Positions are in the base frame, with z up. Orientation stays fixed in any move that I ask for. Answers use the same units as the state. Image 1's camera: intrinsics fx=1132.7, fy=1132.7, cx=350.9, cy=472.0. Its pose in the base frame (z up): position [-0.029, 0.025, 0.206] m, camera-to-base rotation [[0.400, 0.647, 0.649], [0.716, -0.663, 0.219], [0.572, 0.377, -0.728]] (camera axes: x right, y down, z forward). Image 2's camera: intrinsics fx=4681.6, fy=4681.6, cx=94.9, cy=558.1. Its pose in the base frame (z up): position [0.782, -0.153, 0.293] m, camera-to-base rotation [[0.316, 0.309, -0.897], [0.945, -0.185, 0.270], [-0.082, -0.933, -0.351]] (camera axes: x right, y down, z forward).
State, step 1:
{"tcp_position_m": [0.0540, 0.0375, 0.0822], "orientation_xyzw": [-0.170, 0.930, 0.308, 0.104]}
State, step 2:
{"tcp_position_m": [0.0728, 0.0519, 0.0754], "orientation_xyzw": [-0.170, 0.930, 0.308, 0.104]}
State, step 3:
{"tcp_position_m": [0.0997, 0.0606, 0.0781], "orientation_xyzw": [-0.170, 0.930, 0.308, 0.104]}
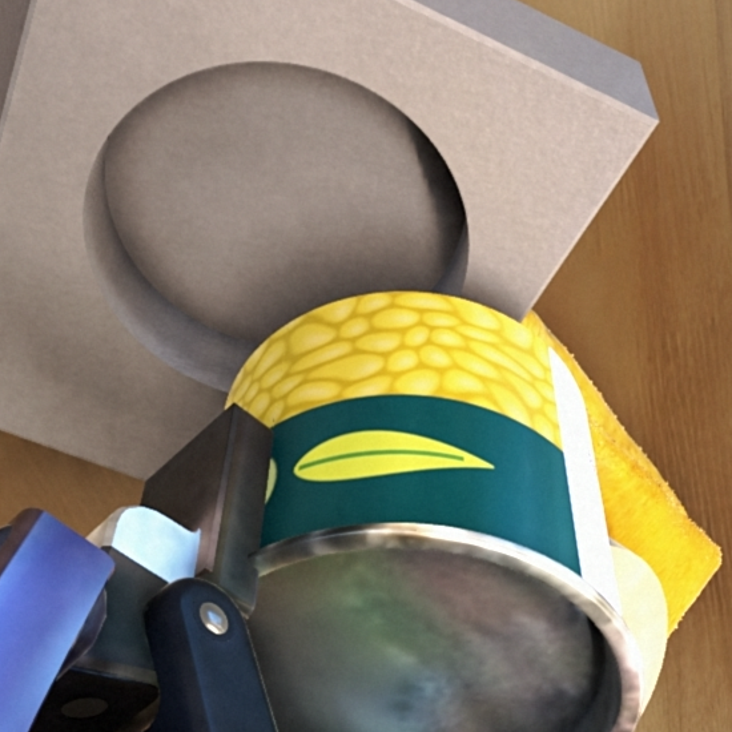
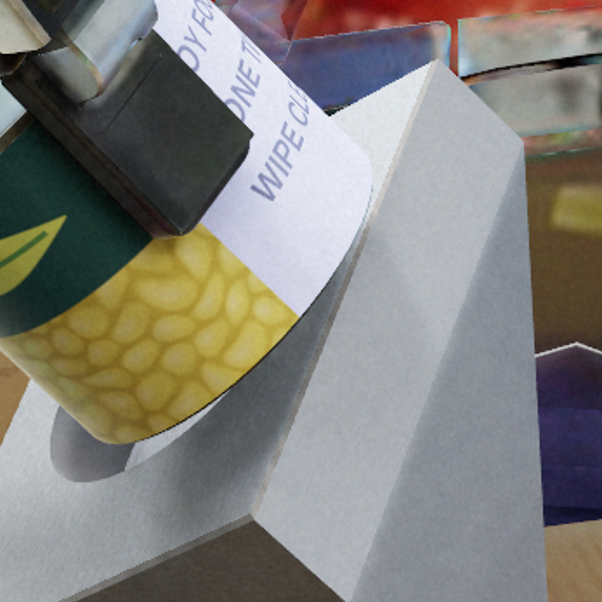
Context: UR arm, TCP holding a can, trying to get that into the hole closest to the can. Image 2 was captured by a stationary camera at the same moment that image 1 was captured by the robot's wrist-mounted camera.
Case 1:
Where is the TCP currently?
[0.0997, 0.0606, 0.0781]
